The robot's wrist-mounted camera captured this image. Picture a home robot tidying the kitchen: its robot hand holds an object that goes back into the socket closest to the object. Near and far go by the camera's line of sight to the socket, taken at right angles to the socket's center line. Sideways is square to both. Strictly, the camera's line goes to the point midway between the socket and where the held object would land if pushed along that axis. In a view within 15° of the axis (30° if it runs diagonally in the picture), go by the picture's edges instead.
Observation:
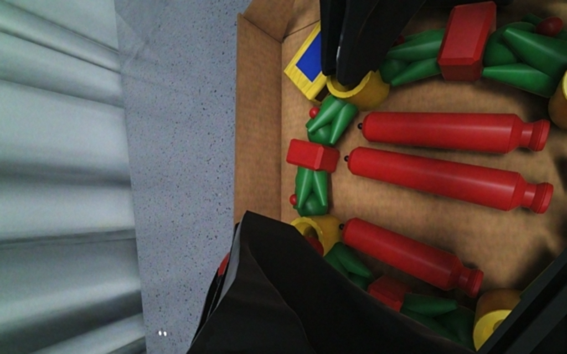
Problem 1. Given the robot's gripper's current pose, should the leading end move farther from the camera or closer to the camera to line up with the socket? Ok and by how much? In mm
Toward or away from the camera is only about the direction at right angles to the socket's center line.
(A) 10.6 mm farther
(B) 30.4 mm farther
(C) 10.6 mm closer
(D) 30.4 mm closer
A

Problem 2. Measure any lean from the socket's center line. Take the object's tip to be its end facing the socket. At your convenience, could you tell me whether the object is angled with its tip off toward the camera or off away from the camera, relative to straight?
Away

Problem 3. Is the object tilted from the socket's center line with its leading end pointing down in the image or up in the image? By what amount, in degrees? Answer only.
up, 1°

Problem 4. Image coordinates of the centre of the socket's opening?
[303, 239]

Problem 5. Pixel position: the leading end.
[313, 249]

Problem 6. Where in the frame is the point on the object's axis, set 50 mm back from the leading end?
[237, 275]

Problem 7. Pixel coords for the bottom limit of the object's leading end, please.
[317, 262]

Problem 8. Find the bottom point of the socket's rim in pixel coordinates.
[308, 257]

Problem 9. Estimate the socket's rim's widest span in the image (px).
36 px

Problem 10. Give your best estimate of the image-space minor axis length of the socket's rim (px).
28 px

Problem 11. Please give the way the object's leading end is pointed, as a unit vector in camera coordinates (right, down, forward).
[0.58, 0.07, 0.81]

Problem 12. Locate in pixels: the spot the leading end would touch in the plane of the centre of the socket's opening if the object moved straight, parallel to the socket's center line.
[323, 246]

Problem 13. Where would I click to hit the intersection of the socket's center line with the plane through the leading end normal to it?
[293, 241]

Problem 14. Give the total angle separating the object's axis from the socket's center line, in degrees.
4°
